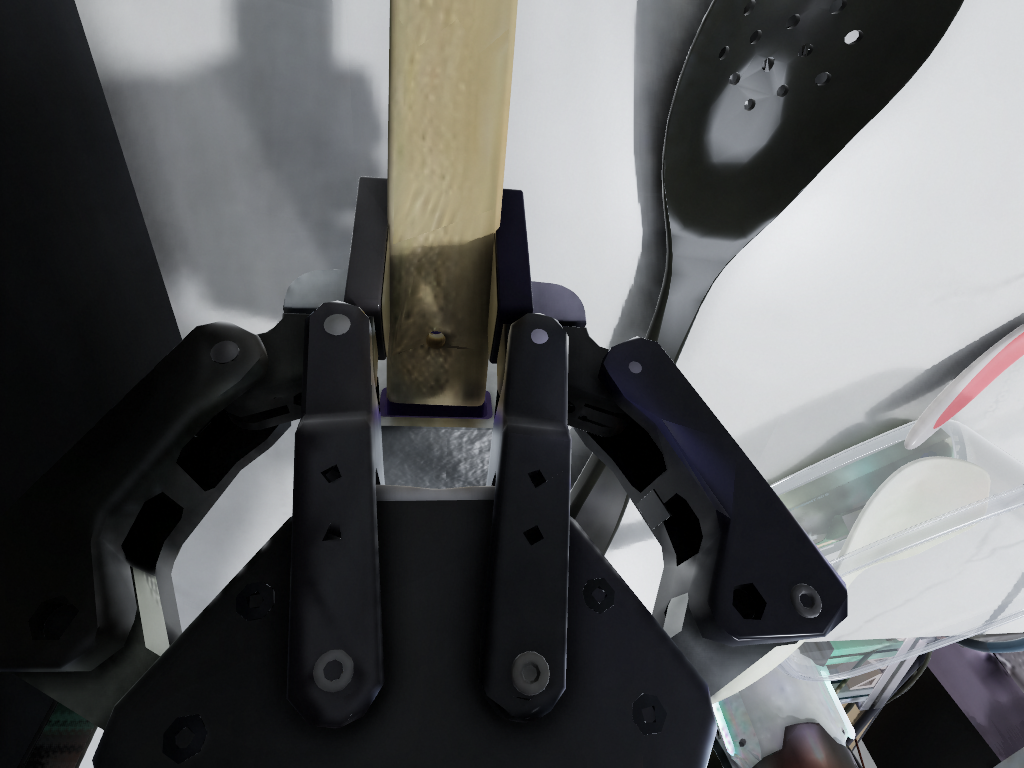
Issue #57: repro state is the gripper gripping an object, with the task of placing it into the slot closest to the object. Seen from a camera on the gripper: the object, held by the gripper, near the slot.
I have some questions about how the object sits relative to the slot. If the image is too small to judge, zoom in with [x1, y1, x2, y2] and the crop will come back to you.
[80, 0, 650, 570]
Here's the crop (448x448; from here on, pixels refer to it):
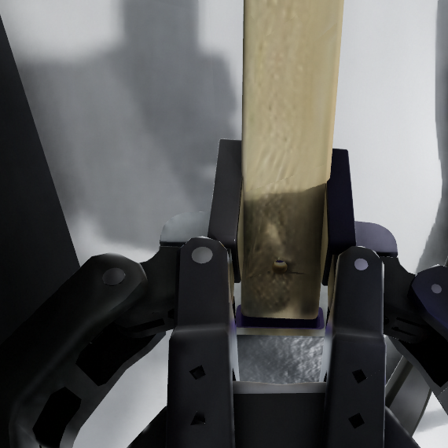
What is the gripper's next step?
Tilt the object's rear end 8° towards the camera, pivoting on its leading end. Then guide it straight in.
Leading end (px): (280, 312)
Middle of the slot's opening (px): (280, 316)
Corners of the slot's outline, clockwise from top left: (241, 305), (318, 307), (320, 328), (238, 326)
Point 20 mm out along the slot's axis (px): (282, 265)
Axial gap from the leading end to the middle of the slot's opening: 1.2 mm
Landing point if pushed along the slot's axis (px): (279, 315)
